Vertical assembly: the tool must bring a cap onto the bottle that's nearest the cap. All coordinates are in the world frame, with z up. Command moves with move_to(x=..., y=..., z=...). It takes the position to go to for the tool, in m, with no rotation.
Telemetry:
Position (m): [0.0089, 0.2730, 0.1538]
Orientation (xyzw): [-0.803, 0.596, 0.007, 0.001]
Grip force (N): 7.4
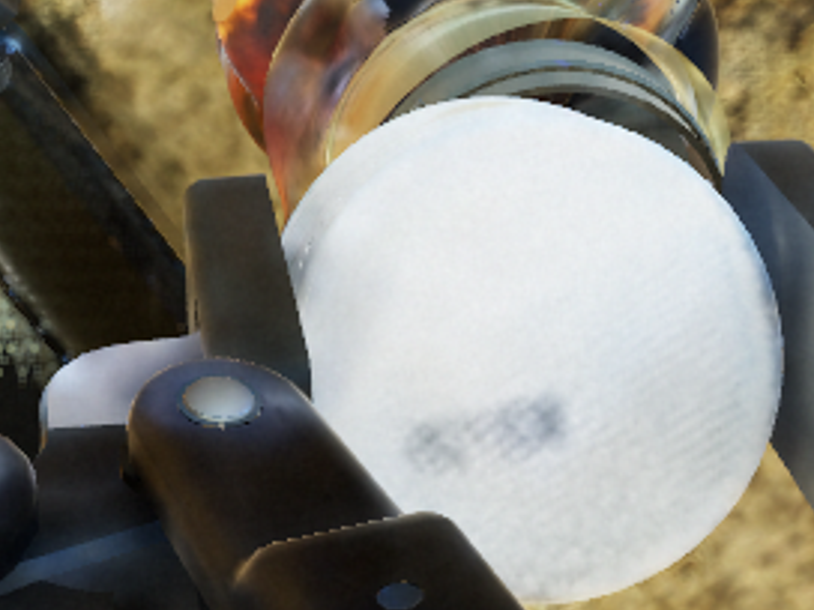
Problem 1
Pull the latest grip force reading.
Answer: 7.4 N
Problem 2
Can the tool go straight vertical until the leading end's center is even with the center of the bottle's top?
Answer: move_to(x=0.0089, y=0.2730, z=0.1438)
